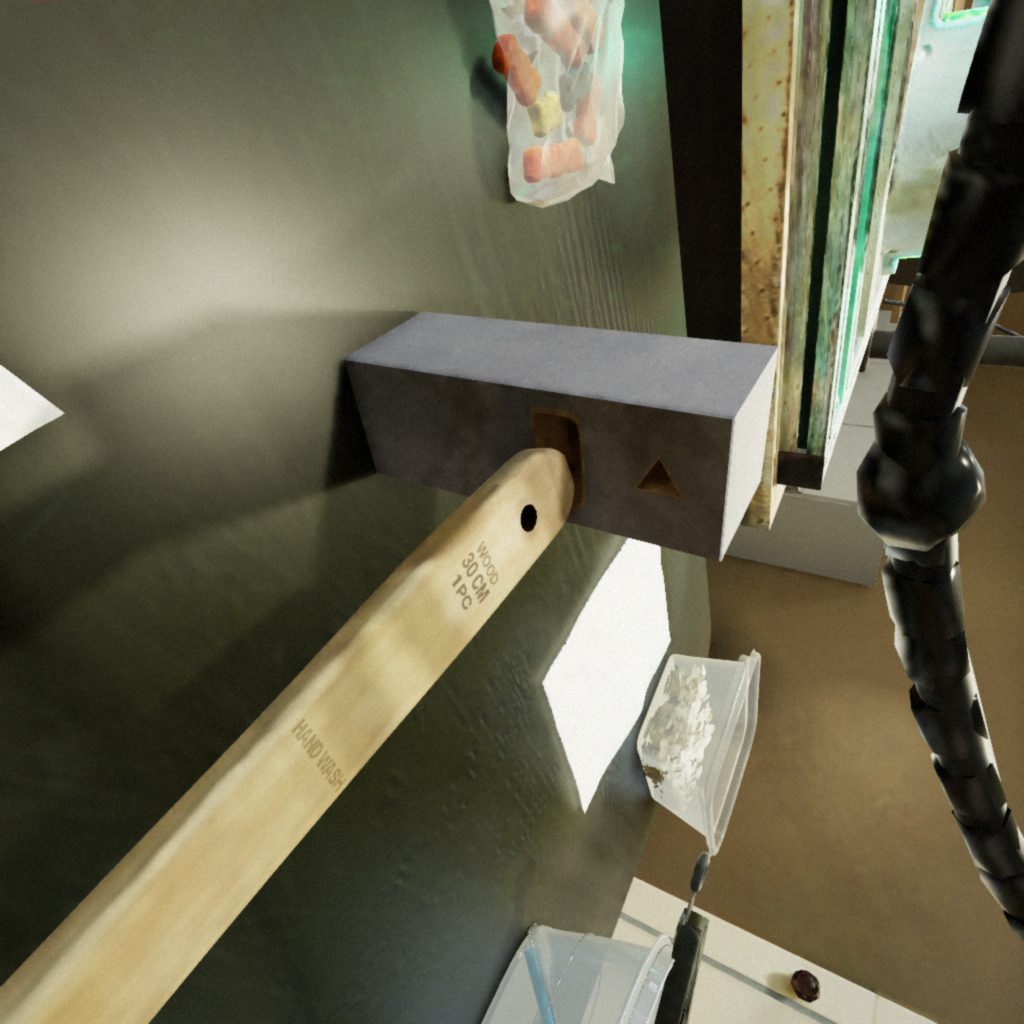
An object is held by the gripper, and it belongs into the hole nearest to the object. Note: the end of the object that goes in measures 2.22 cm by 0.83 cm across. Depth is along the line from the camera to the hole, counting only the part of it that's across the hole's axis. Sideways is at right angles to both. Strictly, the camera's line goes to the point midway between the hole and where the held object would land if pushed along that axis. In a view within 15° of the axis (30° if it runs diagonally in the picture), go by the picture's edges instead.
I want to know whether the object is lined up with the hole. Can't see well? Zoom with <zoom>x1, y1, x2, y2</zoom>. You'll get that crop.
<zoom>290, 340, 680, 730</zoom>
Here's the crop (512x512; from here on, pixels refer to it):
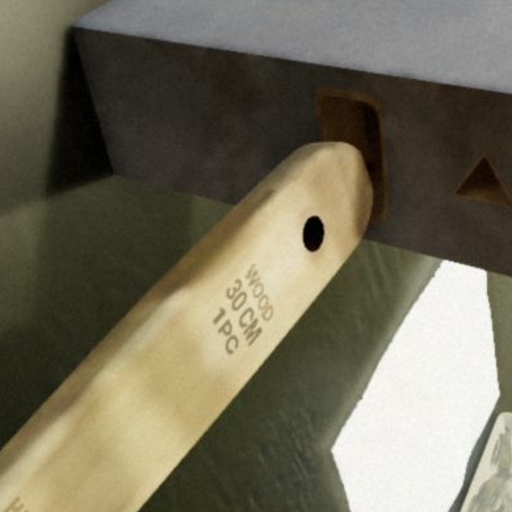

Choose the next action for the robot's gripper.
Turn the object 13.0 deg clockwise, as seen from its rear end. Shift the object 3 mm to the far side. Then guide it straight in.
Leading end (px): (353, 168)
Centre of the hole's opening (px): (352, 158)
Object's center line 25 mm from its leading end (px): (288, 244)
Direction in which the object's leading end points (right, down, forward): [0.50, -0.57, 0.65]
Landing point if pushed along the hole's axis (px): (365, 155)
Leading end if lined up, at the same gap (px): (341, 171)
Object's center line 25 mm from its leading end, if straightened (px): (287, 242)
